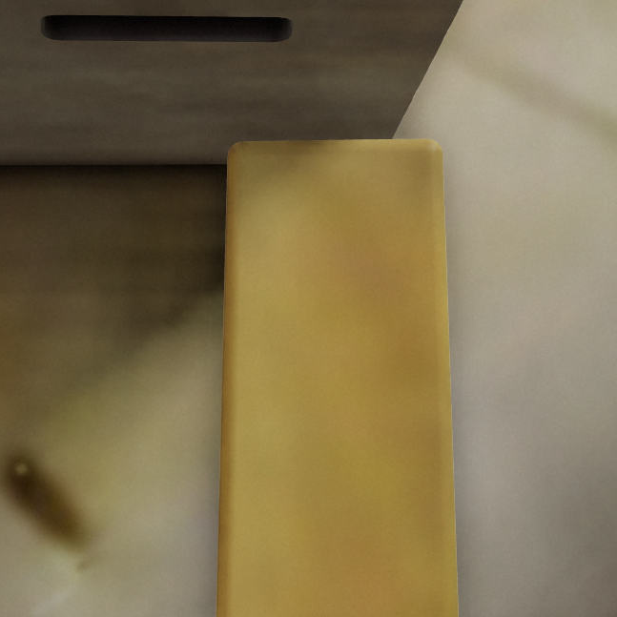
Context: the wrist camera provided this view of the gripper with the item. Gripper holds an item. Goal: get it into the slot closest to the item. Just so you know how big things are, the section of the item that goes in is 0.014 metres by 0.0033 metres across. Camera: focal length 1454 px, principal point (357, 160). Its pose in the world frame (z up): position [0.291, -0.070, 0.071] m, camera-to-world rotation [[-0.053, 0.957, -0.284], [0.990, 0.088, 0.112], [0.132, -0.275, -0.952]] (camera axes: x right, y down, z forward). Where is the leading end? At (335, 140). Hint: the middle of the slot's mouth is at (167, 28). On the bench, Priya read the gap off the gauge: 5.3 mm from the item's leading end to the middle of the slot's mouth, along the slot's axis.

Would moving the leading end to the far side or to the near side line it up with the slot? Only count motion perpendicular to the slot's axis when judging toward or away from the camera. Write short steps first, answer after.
Leading end at (335, 140), slot at (167, 28)
Gap along the axis ≈ 5.3 mm
Pushed straight in, it lands at (332, 60)
Its miss has a component of 34.4 px to the far side
Scale that way ≈ 5.7 px/mm
Offset = 34.4 / 5.7 = 6.0 mm
=> Near side
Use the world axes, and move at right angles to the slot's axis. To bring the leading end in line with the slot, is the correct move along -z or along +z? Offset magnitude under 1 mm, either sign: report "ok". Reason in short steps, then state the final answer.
Move right ≈ -10.0 mm, along [-0.09, 0.99, 0.07]
Move to the far side ≈ -6.0 mm, along [-0.01, 0.07, -1.00]
z: -10.0 × 0.07 + -6.0 × -1.0 = 5.3 mm
=> +z
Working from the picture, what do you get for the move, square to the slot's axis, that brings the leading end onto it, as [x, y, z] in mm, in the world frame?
[1.0, -10.4, 5.3]
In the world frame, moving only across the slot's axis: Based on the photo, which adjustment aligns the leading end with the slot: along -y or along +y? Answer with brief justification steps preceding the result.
Move right ≈ -10.0 mm, along [-0.09, 0.99, 0.07]
Move to the far side ≈ -6.0 mm, along [-0.01, 0.07, -1.00]
y: -10.0 × 0.99 + -6.0 × 0.07 = -10.3 mm
=> -y
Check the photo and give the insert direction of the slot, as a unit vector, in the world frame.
[-1.00, -0.09, 0.00]
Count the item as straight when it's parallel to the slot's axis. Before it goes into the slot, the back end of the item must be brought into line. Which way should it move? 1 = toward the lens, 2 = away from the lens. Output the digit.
1
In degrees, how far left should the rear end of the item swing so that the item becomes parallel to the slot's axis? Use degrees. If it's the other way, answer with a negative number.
-2
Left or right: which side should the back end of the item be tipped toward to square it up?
Right
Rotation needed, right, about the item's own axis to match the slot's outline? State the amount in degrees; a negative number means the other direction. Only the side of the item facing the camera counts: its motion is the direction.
3
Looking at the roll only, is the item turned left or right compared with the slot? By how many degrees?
3° left
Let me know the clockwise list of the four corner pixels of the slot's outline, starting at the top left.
(36, 14), (295, 17), (289, 42), (42, 40)
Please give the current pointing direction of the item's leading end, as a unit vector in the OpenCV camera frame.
[-0.01, -0.98, 0.22]
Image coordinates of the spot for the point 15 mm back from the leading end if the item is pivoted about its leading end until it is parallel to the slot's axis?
(343, 380)
